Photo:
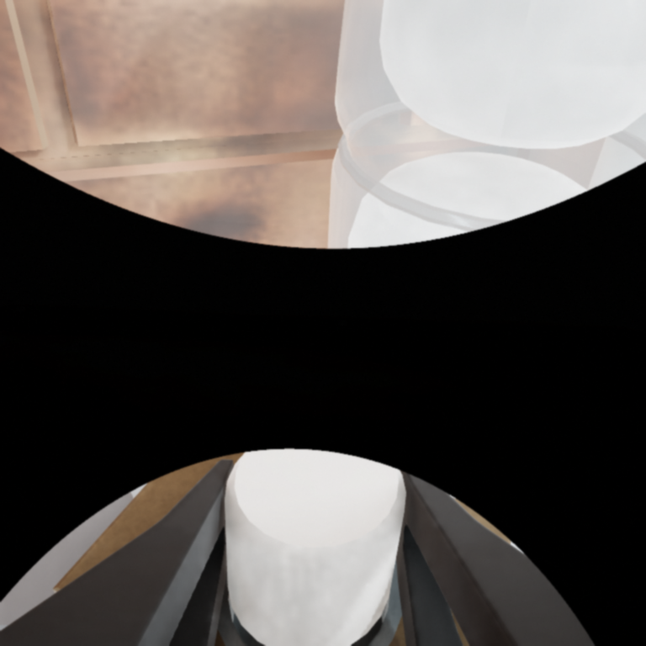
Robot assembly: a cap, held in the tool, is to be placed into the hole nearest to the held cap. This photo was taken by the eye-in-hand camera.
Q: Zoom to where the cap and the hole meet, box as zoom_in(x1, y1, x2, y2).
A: zoom_in(190, 306, 530, 646)
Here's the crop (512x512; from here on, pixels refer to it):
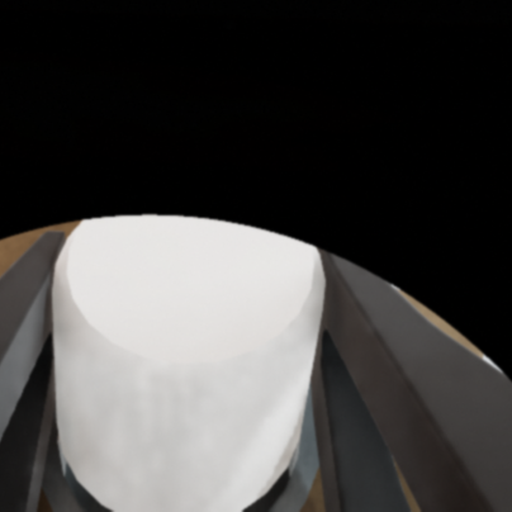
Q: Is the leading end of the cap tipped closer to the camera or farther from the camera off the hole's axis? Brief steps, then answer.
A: Leading end at (181, 400)
20 mm back along its center line: (187, 306)
If it were straight, that would be at (186, 320)
The difference has a component of 14.9 px farther from the camera
At about 6.44 px/mm, that's 14.9 / 6.44 = 2.3 mm
Its rear end leans asin(2.3 / 20) = 7° that way, so its leading end points closer to the camera
=> closer
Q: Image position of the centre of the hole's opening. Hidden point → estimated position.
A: (181, 416)
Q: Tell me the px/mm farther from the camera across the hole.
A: 6.4
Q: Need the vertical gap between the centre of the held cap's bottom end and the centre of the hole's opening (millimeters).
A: 5.0 mm
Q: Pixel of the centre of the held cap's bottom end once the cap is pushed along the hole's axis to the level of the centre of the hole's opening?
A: (180, 417)
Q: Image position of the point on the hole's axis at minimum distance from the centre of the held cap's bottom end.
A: (182, 398)
